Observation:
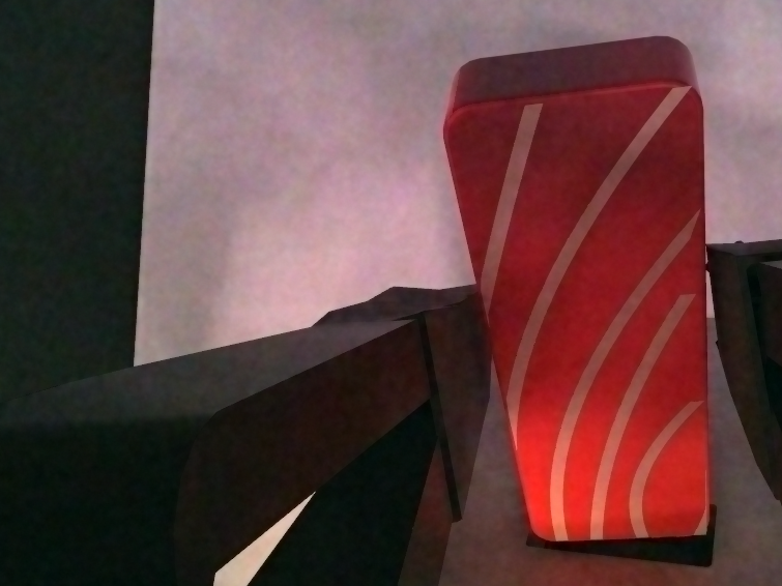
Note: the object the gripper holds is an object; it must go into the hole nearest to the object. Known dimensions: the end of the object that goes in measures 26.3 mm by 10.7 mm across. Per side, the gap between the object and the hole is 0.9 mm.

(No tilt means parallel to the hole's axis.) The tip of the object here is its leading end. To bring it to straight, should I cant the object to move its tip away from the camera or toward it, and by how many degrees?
Tip toward the camera, 6°
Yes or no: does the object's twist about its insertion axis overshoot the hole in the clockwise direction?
No
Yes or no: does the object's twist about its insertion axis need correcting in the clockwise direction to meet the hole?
Yes
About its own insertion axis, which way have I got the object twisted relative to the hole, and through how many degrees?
Counterclockwise, through 10 degrees.
